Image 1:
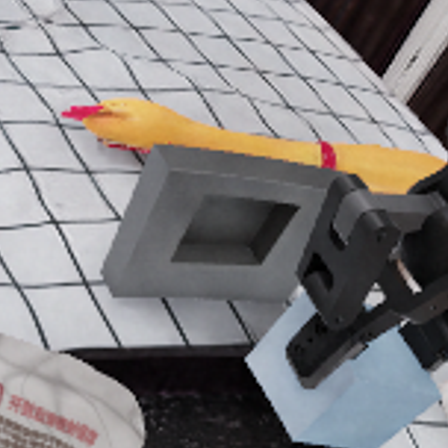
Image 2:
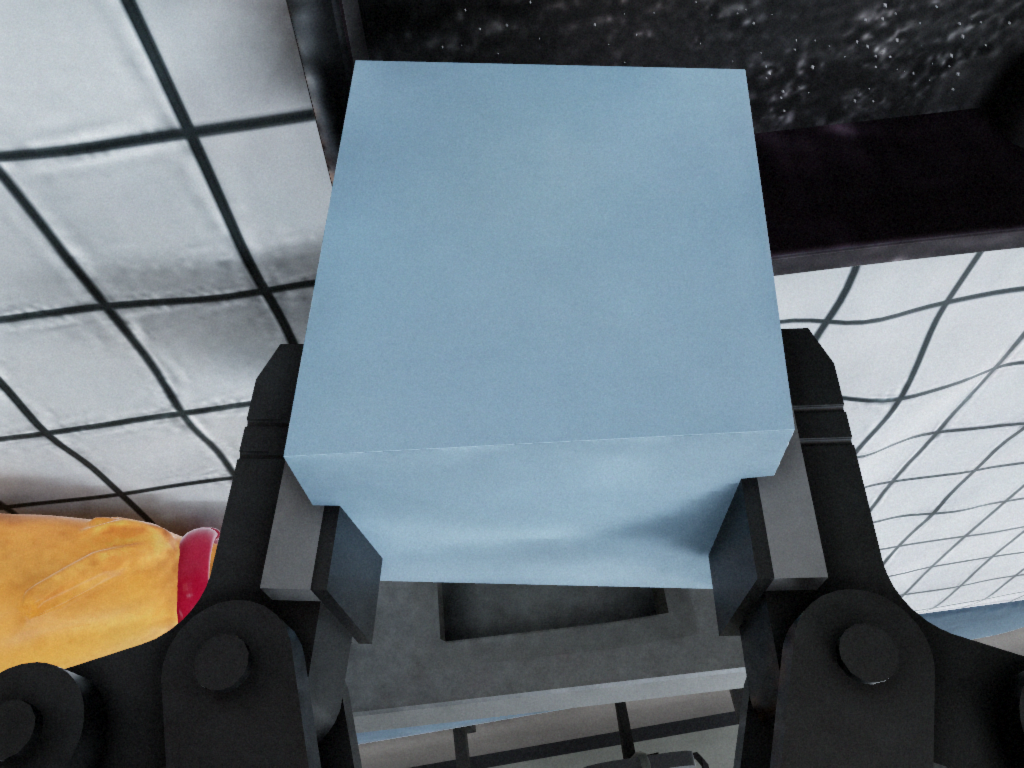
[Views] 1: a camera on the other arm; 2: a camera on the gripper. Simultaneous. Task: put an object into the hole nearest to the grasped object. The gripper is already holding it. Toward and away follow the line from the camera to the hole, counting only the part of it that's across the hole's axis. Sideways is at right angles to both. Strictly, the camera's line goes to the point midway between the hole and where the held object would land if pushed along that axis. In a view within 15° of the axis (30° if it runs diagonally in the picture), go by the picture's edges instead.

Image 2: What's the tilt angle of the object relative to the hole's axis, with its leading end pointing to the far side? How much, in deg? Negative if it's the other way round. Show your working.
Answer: If it were straight, the object would be seen about 29° from end-on
It's seen about 26° from end-on
Its rear end leans 29 - 26 = 3° to the near side, so its leading end points to the far side
=> 3

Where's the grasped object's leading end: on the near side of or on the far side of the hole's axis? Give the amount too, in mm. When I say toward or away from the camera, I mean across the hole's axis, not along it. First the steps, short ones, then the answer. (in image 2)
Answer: Image 2: leading end at [542, 420], hole at [541, 520]
Image 1: leading end at [317, 333], hole at [234, 233]
Let g be the gap along the axis, d the offset away from image 2's camera, and s the offset to the right in image 2
s ≈ -0.2 mm
In image 2 it looks 15.2 mm out along the axis: 0.38 g + 0.92 d = 15.2
In image 1 it looks 53.8 mm out along the axis: 0.8 g + 0.38 d - 0.47 s = 53.8
Solving: g = 73.8 mm, d = -13.9 mm
=> 13.9 mm to the near side

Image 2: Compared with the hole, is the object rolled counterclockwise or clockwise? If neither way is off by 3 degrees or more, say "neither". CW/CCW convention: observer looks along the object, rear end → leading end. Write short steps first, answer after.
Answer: Across its leading end, its midline runs from [378, 417] to [708, 423]
Matched to the hole, that would run from [377, 438] to [705, 402]
So it's rolled about 8° clockwise
=> clockwise

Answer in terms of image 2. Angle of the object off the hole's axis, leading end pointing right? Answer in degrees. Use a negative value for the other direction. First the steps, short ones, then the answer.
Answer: Leading end at [542, 420]
30 mm back along its center line: [542, 313]
If it were straight, that would be at [544, 300]
The difference has a component of 1.9 px left
At about 8.15 px/mm, that's 1.9 / 8.15 = 0.2 mm
Its rear end leans asin(0.2 / 30) = 0° that way
=> 0
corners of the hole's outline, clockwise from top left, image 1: [205, 193], [300, 205], [258, 269], [169, 263]
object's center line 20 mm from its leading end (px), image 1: [338, 368]
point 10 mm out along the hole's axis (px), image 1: [242, 247]
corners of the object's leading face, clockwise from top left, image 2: [395, 283], [696, 286], [723, 590], [358, 580]
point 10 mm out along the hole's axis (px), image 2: [541, 503]
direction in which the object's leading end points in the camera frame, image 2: [0.03, 0.47, 0.88]
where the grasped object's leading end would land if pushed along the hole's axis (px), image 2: [538, 578]
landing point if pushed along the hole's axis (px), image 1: [249, 215]

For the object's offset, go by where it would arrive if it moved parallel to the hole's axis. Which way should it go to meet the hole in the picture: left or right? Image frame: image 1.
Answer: Left
